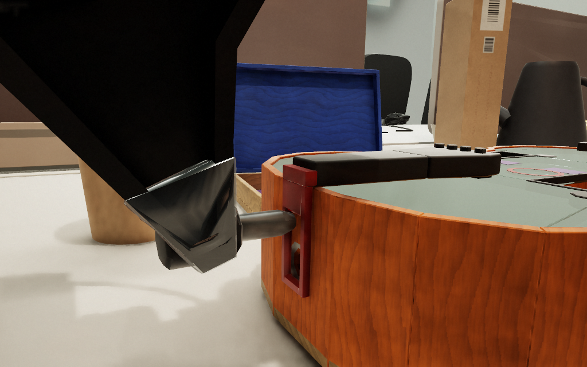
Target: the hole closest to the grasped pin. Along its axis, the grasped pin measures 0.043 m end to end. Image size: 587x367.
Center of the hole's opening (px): (292, 246)
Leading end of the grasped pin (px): (292, 220)
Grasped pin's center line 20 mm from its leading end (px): (236, 228)
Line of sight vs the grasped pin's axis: 61 deg
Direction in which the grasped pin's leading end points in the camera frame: [0.87, -0.07, 0.49]
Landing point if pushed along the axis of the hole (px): (297, 220)

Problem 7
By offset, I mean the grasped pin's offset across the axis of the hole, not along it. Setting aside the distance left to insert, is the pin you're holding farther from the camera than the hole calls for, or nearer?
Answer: Nearer

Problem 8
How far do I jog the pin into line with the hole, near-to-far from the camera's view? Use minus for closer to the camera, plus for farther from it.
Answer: +7.1 mm

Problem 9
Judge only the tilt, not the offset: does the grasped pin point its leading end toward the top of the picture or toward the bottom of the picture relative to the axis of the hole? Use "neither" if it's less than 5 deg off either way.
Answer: neither

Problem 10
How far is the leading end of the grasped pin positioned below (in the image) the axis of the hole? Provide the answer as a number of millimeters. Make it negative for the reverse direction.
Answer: -8.6

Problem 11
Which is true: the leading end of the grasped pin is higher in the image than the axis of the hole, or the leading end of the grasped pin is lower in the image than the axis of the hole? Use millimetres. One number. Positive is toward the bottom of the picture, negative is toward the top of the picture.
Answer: -8.6
